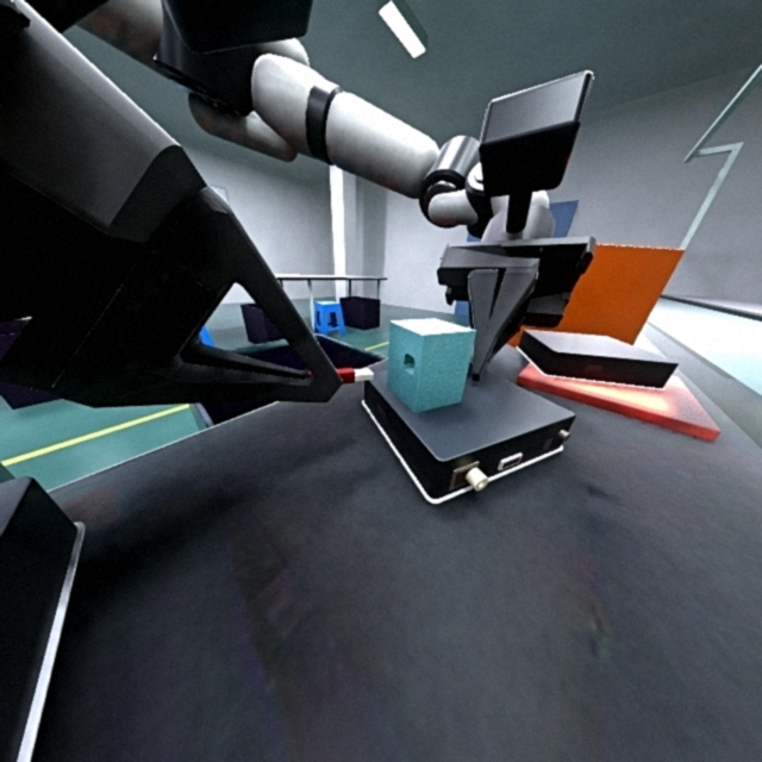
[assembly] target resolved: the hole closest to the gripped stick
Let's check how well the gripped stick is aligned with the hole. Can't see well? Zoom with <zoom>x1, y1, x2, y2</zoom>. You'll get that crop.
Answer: <zoom>330, 320, 460, 450</zoom>
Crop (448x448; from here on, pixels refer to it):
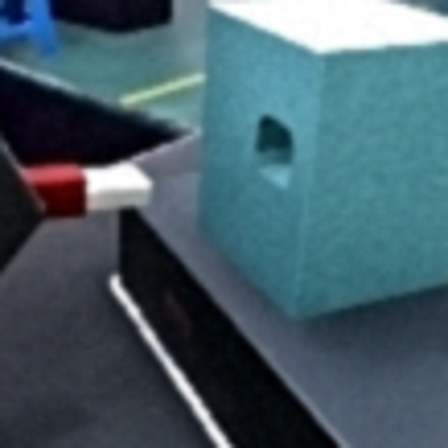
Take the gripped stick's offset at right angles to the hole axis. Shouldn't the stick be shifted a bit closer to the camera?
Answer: Yes
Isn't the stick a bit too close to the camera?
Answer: No
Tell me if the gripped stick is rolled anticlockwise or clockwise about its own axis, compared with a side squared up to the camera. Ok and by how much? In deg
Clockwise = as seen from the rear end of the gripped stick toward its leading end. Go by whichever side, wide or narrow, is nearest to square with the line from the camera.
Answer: Hard to tell from this view: somewhere between 46° clockwise and 7° clockwise. I'd look again from closer, or from another side.
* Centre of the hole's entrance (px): (274, 150)
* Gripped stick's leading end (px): (141, 185)
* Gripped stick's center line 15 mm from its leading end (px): (51, 192)
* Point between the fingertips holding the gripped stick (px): (11, 234)
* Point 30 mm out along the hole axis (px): (106, 174)
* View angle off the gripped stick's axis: 67°
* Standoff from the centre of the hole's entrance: 23.5 mm
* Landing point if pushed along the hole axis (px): (267, 166)
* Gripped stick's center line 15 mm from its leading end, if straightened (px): (50, 199)
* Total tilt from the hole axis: 5°
